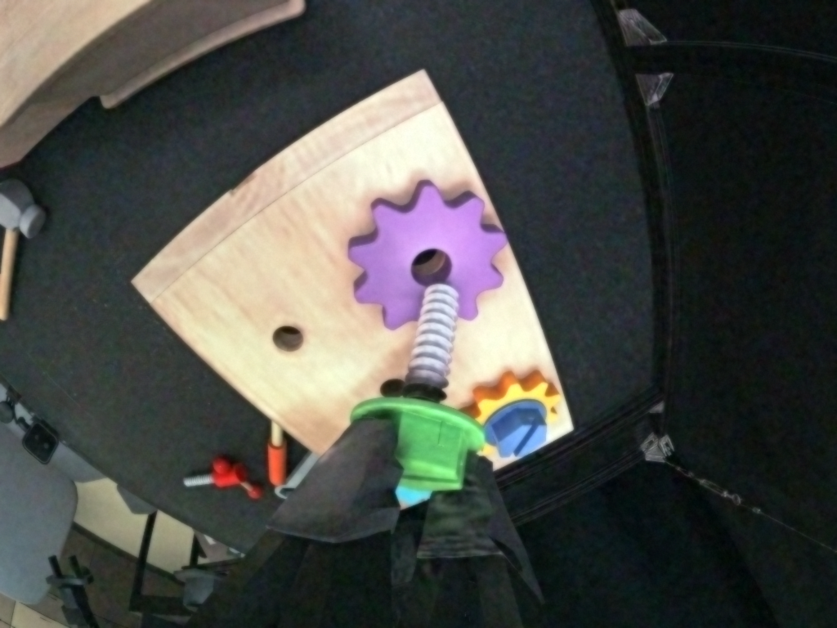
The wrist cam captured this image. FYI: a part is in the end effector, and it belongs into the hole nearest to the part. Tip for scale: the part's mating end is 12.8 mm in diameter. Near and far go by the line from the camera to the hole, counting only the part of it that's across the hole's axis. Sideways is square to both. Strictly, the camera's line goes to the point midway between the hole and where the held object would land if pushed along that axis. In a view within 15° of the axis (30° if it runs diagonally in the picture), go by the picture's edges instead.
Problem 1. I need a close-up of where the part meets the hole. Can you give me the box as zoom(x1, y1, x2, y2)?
zoom(360, 190, 580, 410)
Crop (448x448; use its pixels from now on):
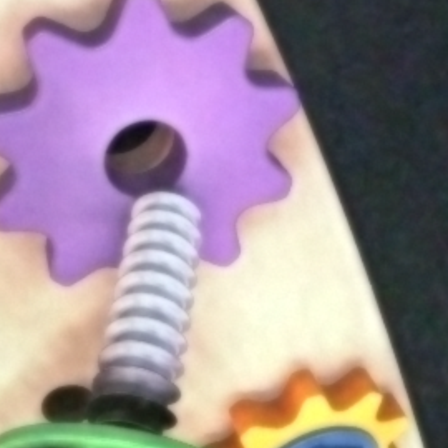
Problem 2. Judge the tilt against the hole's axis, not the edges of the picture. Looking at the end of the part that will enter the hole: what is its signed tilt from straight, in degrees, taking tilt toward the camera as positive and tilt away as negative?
7°
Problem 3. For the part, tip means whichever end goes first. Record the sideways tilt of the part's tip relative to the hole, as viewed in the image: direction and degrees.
Right, 25°
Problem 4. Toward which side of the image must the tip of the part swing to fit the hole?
Left
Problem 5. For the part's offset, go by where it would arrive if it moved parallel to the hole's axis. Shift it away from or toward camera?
Toward
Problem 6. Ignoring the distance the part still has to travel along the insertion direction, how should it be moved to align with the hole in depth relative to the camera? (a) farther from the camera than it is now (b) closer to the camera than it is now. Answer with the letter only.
b
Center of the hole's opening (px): [146, 159]
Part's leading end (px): [166, 213]
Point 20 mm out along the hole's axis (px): [177, 223]
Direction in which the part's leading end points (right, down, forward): [0.17, -0.74, 0.65]
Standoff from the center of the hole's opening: 3.7 mm
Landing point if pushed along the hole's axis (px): [161, 202]
